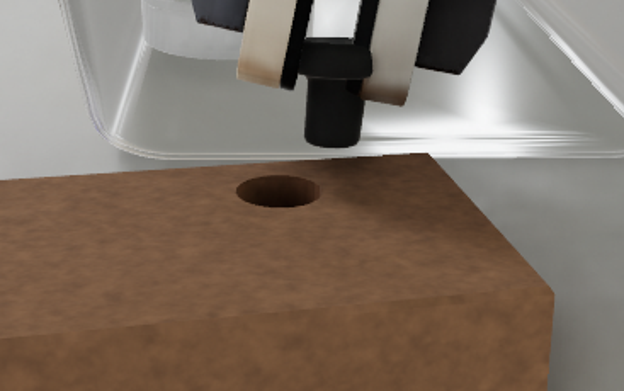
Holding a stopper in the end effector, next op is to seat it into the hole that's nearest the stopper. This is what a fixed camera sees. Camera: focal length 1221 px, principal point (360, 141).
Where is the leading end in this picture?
(331, 145)
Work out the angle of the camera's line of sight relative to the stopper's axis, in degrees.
79.0°
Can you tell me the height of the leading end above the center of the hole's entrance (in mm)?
2.6 mm
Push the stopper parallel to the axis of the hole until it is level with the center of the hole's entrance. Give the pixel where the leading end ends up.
(330, 168)
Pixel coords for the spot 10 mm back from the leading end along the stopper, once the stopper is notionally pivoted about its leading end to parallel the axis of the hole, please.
(333, 54)
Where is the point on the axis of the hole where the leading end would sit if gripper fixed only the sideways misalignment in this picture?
(279, 167)
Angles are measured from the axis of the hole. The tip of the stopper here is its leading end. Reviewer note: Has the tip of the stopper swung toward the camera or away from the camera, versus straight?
The tip has swung 8.4° toward the camera.
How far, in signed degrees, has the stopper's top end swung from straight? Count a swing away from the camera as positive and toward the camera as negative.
+8.4°
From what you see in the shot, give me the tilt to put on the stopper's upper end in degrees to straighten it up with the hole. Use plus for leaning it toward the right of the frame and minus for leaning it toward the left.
-4.2°
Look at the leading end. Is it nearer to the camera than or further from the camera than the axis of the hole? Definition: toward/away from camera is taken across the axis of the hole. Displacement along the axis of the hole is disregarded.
further
